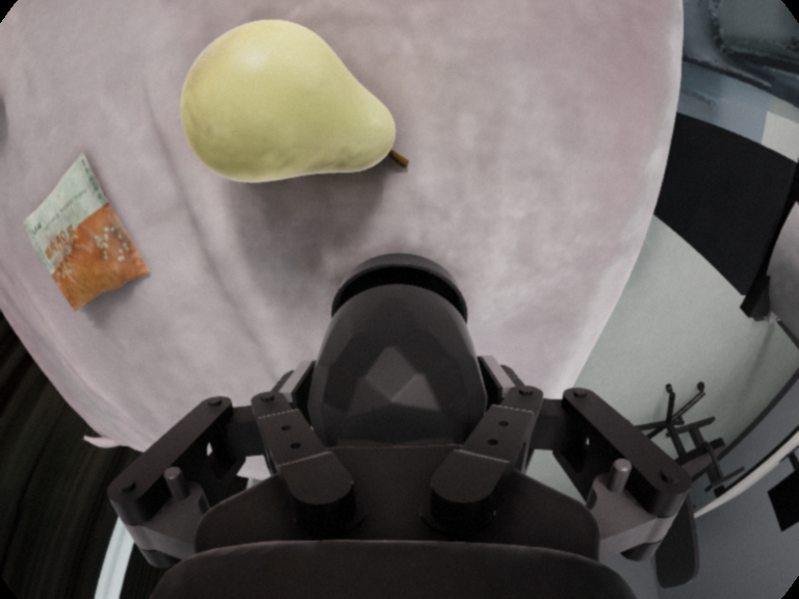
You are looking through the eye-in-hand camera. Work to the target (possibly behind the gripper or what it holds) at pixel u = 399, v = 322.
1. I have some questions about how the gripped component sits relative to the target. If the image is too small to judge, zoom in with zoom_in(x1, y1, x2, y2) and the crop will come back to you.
zoom_in(190, 100, 600, 510)
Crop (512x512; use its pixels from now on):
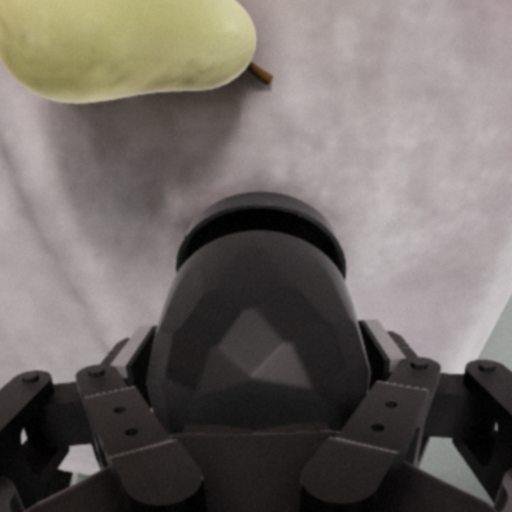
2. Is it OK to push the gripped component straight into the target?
No. Tilt the gripped component's rear end 15 degrees away from the viewer, pivoting on its leading end. Move the gripped component 9 mm away from the viewer. Then guide it straight in.
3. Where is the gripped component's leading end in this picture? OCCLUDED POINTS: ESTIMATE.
(258,317)
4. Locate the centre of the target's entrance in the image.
(260,277)
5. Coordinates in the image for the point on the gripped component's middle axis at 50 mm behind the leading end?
(258,402)
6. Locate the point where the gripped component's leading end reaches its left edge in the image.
(167,314)
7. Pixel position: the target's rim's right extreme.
(341,280)
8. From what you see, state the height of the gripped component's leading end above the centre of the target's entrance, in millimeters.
35 mm
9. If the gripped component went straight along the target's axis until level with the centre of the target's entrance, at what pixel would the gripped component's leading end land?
(260,263)
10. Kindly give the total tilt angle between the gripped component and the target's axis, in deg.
15 degrees
